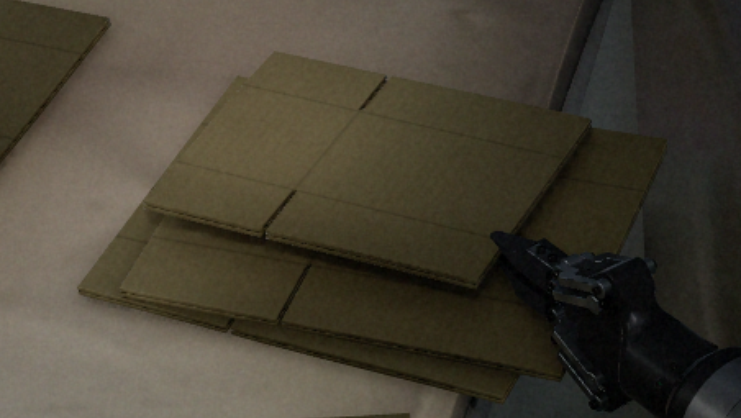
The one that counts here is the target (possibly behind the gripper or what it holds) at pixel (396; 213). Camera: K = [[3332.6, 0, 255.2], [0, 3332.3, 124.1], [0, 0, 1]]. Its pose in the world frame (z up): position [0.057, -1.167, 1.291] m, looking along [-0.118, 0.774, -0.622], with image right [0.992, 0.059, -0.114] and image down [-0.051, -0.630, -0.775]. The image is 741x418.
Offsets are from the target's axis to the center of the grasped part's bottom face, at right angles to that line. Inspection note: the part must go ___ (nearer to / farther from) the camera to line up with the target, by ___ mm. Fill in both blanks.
Nearer to, 14 mm

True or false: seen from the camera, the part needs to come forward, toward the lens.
True

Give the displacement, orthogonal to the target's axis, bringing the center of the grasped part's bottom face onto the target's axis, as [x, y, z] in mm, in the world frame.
[13.5, -12.6, 0.0]

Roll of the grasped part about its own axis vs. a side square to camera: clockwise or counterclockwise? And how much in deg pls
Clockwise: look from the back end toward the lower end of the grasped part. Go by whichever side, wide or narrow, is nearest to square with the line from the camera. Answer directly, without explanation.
Clockwise, 25.0°

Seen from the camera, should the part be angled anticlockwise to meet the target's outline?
Yes

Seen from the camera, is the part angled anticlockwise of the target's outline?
No

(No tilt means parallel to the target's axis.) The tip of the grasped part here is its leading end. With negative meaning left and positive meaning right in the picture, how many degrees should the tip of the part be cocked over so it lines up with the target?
4.3°

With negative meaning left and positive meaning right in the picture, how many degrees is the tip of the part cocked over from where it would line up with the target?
-4.3°

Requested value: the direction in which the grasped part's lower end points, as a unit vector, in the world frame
[-0.07, -0.10, -0.99]

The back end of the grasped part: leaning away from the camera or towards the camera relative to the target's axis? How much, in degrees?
Away, 5.1°

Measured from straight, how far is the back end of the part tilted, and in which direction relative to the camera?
5.1°, away from the camera

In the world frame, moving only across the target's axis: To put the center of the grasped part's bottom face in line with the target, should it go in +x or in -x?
+x

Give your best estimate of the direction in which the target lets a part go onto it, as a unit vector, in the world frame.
[0.00, 0.00, -1.00]

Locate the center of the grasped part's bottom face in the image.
(370, 168)

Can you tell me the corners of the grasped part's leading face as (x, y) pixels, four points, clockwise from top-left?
(274, 58), (591, 128), (477, 291), (142, 209)

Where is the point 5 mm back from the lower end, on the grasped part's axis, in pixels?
(370, 161)

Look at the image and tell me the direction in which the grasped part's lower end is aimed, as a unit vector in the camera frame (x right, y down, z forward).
[0.04, 0.83, 0.55]

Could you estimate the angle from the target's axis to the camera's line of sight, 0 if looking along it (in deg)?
49.7°

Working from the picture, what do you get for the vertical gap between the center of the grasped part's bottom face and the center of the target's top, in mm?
25 mm

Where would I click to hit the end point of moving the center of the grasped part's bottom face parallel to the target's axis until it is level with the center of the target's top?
(374, 201)
